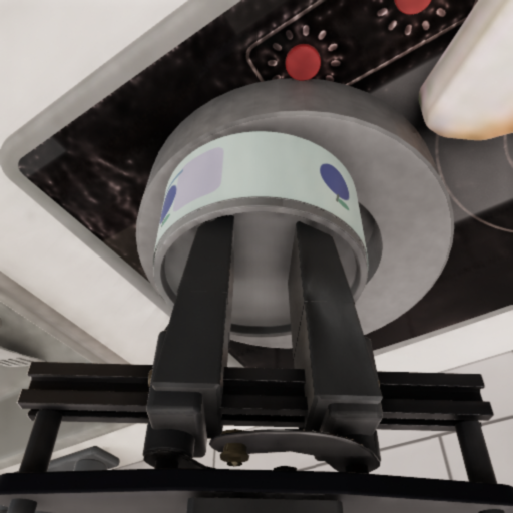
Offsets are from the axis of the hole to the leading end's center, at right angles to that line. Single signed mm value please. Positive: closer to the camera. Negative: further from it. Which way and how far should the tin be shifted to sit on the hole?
-25.9
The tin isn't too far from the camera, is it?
No, it isn't.
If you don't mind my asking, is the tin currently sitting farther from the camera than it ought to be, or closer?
closer
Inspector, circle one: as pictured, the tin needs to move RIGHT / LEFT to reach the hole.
Right
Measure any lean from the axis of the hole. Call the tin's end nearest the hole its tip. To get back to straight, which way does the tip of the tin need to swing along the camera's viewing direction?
Away from the camera
